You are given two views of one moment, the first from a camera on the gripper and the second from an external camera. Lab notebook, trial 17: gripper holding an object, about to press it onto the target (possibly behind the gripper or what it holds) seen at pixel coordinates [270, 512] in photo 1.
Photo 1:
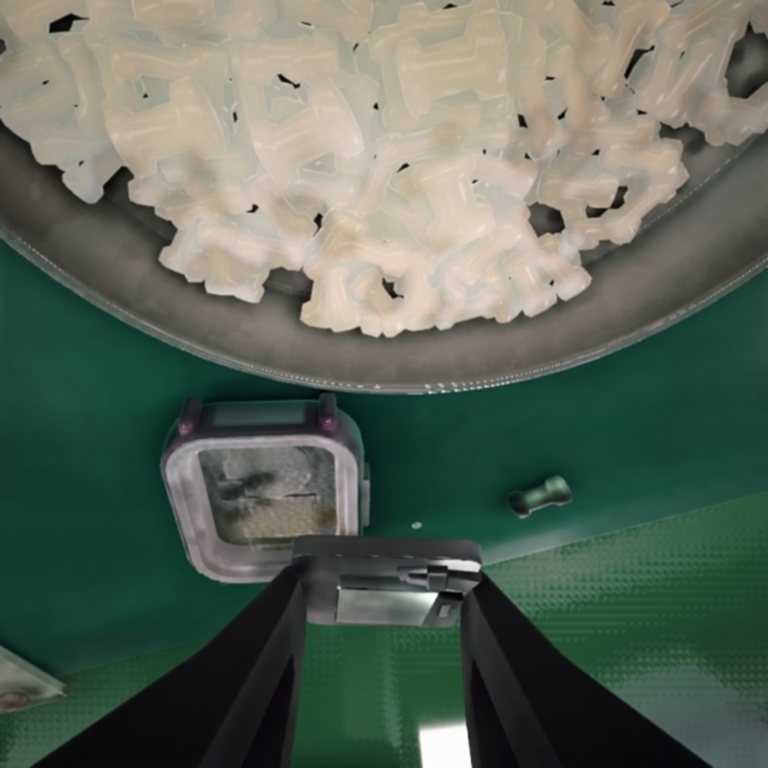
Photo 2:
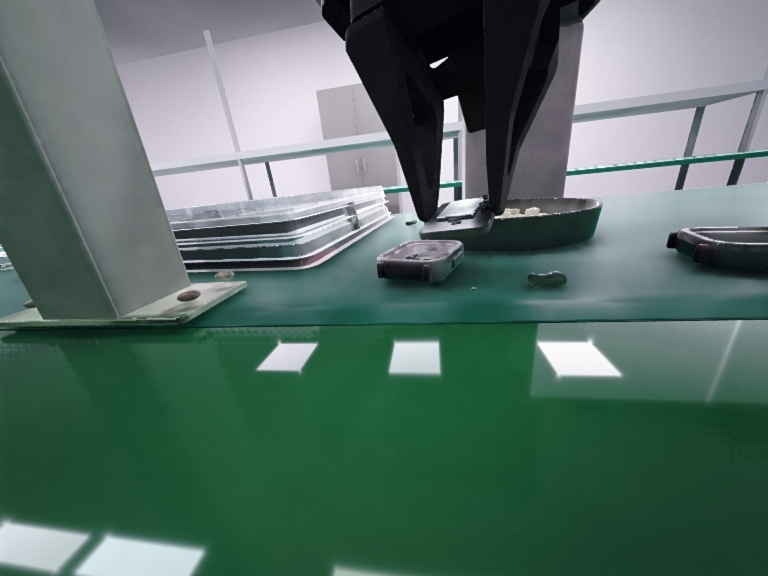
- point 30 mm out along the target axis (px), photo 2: (418, 189)
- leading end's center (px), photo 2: (462, 219)
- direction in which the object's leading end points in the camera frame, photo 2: [0.29, 0.83, 0.48]
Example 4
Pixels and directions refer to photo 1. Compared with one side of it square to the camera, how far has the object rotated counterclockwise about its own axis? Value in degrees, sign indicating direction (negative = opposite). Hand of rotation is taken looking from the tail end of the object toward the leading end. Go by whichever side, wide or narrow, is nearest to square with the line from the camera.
-1
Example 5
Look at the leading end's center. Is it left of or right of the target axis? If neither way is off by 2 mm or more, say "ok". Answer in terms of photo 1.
right
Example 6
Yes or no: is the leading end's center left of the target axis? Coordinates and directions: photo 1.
no
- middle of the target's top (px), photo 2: (421, 251)
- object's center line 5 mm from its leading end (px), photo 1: (383, 606)
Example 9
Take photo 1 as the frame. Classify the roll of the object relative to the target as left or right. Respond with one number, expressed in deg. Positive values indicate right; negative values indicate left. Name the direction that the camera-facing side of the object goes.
-1
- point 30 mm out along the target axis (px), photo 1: (259, 668)
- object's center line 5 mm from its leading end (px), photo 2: (460, 209)
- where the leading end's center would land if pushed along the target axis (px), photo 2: (462, 253)
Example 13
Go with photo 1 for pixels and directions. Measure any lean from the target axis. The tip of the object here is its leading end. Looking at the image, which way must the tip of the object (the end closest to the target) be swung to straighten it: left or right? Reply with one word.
left
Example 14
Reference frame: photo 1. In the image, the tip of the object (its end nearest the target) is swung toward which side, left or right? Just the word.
right
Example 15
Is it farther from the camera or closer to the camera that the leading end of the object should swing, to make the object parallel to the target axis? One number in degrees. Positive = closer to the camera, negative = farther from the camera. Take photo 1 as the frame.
-14
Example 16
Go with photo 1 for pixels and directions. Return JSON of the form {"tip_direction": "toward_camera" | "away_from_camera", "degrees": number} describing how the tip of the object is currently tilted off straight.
{"tip_direction": "toward_camera", "degrees": 14}
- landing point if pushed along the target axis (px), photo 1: (377, 506)
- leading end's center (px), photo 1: (383, 577)
